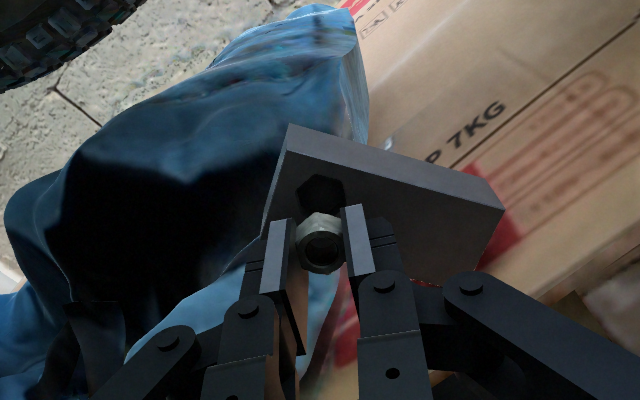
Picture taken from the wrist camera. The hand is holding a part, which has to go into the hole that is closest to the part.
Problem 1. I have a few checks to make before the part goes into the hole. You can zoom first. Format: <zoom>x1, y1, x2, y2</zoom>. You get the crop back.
<zoom>240, 130, 400, 290</zoom>
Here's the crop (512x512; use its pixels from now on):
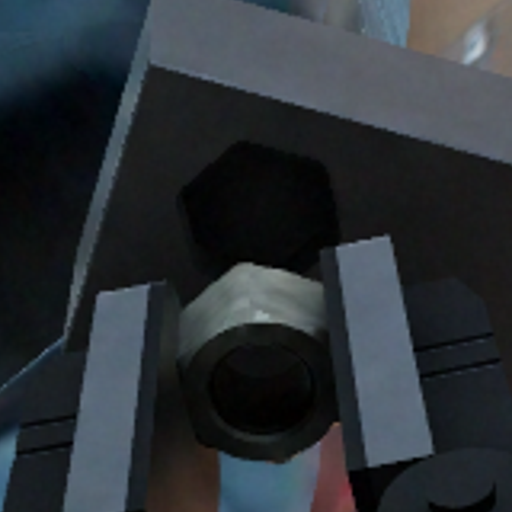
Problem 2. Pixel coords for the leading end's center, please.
(261, 335)
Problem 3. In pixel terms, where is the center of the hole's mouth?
(258, 218)
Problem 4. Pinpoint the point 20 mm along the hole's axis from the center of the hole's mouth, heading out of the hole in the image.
(262, 308)
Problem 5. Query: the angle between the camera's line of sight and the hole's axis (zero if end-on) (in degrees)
27°
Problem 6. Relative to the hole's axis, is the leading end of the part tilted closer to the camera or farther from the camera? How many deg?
farther, 3°
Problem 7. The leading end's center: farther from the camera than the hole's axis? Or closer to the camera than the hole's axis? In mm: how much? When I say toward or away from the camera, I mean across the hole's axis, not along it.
closer, 1.9 mm
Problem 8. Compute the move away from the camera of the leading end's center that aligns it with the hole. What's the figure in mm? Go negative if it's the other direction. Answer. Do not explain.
1.9
